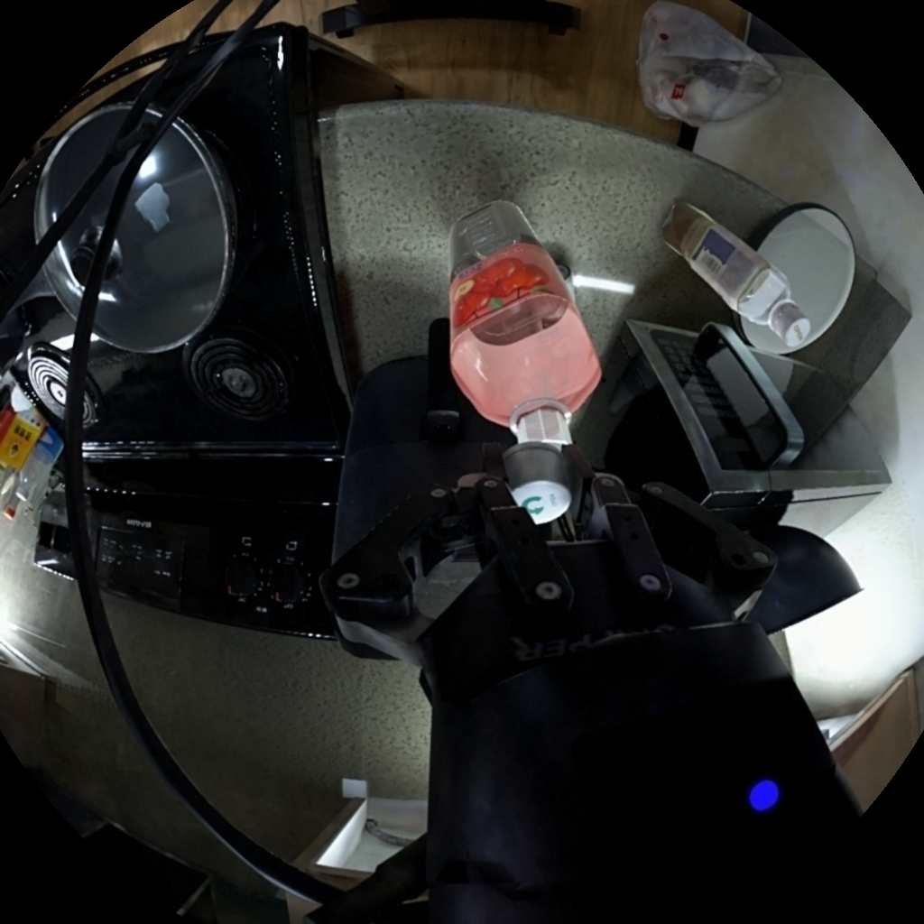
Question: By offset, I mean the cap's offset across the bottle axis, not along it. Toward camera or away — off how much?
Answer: 3.6 mm toward the camera.
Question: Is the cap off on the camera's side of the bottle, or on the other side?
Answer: the camera's side
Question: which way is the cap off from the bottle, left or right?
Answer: left
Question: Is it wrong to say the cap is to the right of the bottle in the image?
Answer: Yes
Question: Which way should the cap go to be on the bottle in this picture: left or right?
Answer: right
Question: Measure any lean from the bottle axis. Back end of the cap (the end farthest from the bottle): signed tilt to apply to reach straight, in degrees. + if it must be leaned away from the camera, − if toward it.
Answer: 9°
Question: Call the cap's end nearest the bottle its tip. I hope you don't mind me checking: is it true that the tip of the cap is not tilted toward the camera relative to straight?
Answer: Yes
